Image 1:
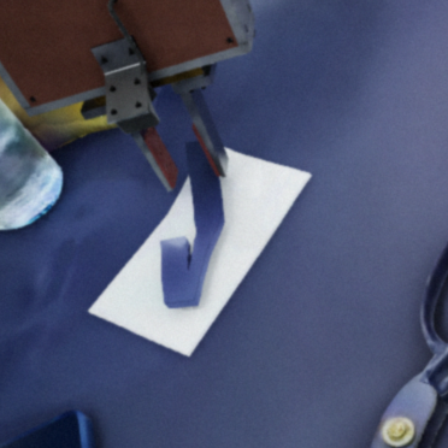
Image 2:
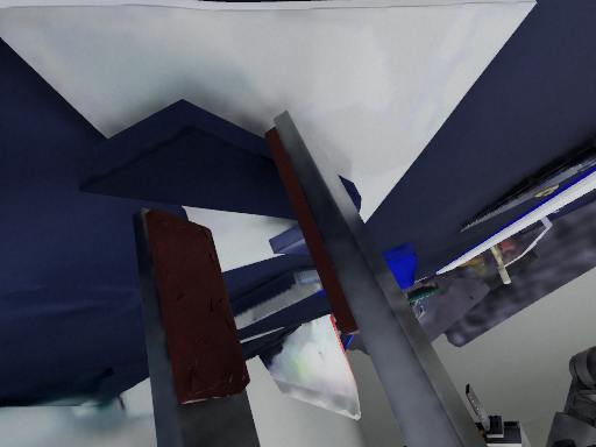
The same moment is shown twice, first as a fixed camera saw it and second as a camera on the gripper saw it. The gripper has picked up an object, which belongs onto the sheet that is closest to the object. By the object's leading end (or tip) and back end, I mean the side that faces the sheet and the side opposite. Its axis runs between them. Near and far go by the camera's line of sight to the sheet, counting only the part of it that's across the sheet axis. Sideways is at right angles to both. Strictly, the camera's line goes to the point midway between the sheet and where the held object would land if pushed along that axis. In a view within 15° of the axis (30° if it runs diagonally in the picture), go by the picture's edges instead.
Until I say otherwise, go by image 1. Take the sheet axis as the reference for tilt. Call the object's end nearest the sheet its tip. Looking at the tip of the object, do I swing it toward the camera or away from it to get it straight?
Toward
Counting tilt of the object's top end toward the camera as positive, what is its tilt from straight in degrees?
3°
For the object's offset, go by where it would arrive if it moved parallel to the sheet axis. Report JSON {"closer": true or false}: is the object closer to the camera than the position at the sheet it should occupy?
{"closer": false}
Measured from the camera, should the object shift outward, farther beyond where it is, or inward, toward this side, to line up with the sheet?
Inward
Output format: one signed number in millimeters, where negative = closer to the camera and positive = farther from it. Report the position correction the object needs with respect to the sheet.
-6.0
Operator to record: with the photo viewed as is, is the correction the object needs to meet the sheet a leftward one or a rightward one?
Leftward
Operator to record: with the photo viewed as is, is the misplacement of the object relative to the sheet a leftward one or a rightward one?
Rightward
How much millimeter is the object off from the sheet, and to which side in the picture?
5.3 mm to the right
